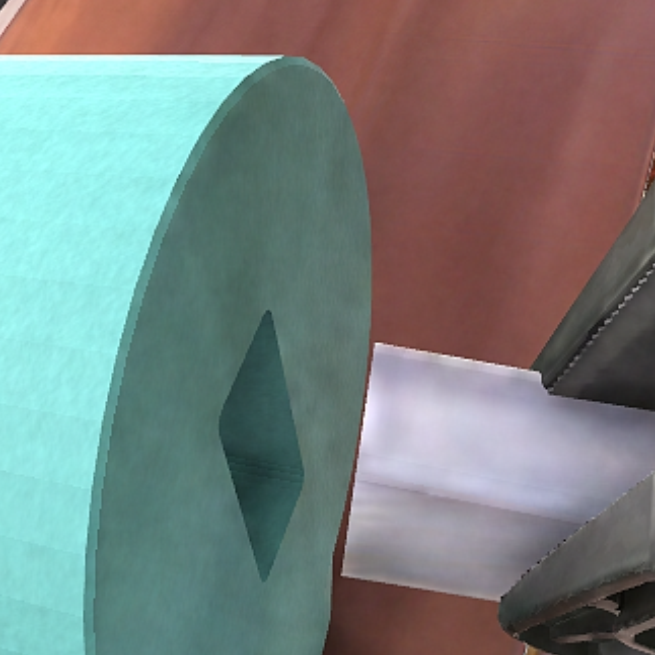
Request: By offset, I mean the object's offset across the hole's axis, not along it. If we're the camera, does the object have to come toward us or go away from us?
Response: away from us
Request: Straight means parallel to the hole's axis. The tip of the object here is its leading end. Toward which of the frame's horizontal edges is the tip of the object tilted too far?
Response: Toward the bottom edge
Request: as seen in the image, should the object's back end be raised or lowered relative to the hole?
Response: it should be lowered.
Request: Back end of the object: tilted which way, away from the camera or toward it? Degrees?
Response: Away from the camera, 13°
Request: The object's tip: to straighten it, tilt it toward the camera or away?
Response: Away, by 13°.
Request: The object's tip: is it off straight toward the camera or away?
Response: Toward, by 13°.
